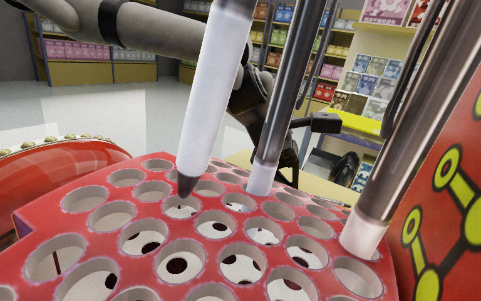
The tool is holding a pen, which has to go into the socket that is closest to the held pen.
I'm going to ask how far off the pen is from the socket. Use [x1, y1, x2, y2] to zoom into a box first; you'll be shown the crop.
[100, 120, 260, 280]
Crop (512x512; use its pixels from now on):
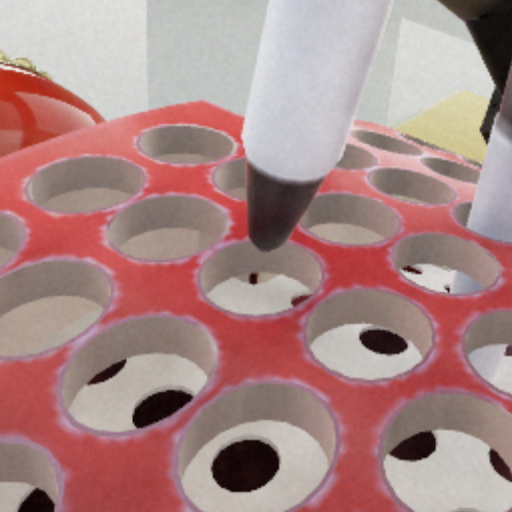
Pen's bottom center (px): (265, 245)
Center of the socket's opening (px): (263, 276)
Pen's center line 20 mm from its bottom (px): (308, 86)
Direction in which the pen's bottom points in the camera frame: [-0.31, 0.85, 0.42]
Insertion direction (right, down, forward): [-0.16, 0.90, 0.42]
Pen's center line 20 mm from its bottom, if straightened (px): (276, 78)
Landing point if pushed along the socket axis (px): (263, 277)
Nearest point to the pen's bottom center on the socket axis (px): (265, 243)
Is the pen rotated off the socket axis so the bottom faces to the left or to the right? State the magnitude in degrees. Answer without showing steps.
Left, 9°
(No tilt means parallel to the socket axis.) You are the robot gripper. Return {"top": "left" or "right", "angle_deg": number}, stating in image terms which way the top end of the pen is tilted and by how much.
{"top": "right", "angle_deg": 9}
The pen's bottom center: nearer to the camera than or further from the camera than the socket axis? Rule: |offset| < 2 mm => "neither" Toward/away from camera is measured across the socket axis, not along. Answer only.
neither
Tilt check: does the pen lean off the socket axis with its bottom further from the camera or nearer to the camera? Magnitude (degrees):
Further, 3°
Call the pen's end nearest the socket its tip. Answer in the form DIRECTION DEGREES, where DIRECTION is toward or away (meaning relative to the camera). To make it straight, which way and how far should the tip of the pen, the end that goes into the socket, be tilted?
toward 3
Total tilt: 9°
